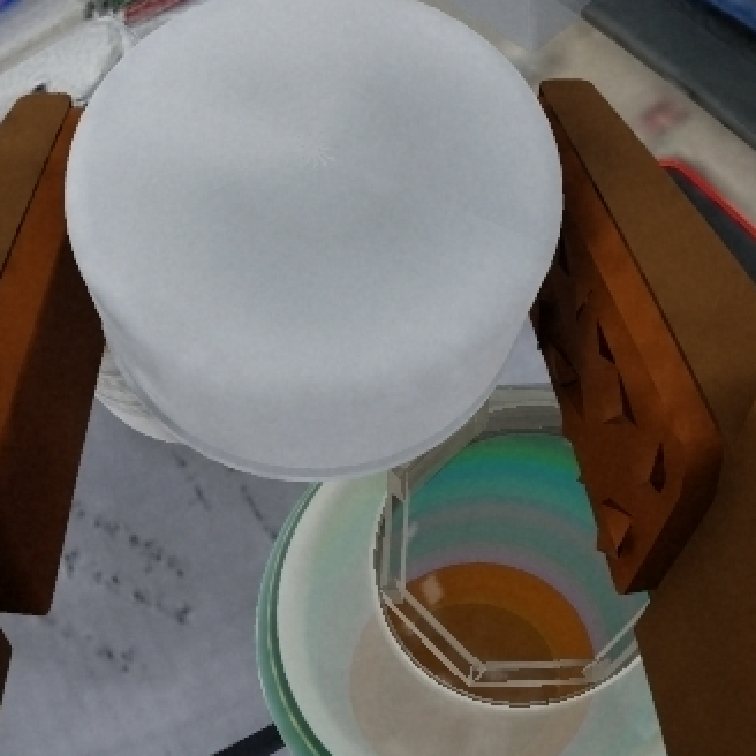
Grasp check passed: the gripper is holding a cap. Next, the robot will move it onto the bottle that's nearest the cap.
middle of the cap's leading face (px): [312, 277]
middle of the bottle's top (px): [541, 525]
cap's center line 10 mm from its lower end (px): [313, 205]
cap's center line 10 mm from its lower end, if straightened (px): [289, 196]
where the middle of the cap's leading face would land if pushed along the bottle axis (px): [331, 345]

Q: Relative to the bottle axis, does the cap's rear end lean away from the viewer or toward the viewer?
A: toward

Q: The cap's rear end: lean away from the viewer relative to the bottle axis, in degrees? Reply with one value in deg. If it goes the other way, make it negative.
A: -4

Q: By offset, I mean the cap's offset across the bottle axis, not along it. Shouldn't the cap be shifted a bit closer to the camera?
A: Yes

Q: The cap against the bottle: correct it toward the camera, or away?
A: toward the camera

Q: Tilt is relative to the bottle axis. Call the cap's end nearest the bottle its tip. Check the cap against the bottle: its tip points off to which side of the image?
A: Left

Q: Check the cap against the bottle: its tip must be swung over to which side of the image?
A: Right
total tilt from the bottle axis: 10°
